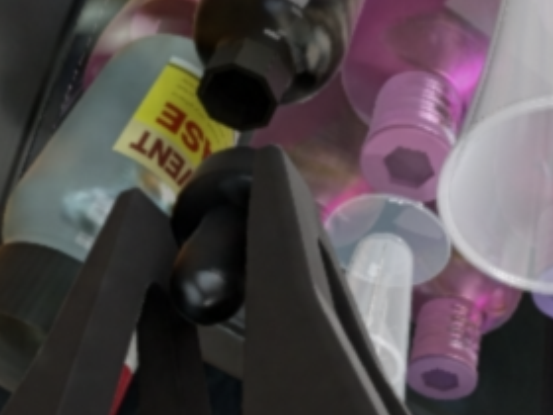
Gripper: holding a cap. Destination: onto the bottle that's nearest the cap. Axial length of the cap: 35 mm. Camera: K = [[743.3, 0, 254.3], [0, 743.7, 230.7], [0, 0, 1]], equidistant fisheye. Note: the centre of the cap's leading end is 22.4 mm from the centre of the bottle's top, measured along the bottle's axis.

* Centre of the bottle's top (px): [235, 98]
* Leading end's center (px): [246, 201]
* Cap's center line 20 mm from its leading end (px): [222, 254]
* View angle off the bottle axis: 40.6°
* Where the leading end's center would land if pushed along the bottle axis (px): [278, 126]
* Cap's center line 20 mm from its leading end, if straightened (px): [211, 286]
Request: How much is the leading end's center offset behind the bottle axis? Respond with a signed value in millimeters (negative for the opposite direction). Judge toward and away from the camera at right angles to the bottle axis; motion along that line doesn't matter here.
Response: 1.9
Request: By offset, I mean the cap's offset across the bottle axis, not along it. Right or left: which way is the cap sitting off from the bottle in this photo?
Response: right
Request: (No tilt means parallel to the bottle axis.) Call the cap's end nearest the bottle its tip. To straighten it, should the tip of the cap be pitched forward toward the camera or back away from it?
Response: The tip should be pitched forward toward the camera.
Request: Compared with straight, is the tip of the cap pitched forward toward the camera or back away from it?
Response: The tip is pitched back away from the camera.
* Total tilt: 21.1°
